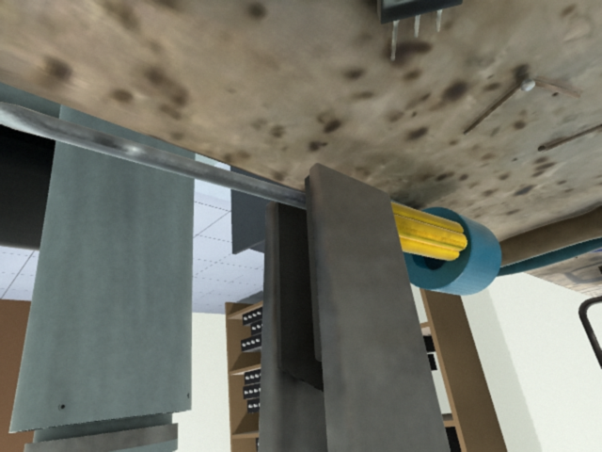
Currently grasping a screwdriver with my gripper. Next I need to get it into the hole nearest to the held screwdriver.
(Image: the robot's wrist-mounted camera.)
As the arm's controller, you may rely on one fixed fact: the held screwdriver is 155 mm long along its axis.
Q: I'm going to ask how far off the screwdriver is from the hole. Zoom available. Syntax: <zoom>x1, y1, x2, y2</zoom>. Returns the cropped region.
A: <zoom>360, 170, 520, 330</zoom>
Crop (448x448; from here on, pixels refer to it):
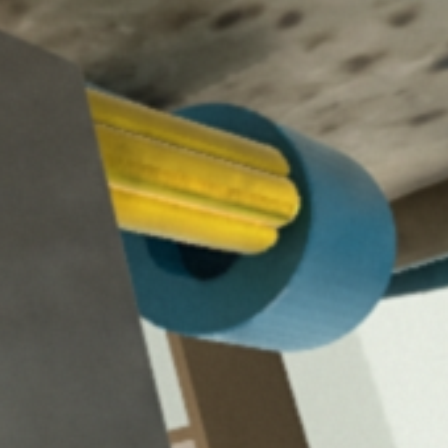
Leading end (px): (253,200)
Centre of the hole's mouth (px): (196,216)
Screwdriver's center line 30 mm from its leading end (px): (122,165)
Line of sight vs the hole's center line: 31°
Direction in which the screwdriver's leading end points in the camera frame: [0.81, 0.18, 0.56]
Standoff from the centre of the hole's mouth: 1.5 mm
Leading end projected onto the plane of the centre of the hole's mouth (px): (258,202)
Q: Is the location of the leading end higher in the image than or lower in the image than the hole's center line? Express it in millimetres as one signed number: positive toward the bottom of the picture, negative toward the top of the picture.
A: -5.1
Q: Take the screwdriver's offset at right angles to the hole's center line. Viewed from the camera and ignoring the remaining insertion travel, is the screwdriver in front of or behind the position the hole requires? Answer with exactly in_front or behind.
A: in_front
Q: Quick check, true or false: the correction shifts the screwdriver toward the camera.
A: False
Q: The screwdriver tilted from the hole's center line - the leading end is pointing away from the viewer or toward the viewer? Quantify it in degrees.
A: Toward, 6°
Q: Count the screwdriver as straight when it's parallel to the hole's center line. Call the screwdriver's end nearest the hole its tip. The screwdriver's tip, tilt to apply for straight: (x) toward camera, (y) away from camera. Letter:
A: y
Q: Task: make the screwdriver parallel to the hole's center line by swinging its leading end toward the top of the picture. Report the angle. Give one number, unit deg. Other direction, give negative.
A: -3
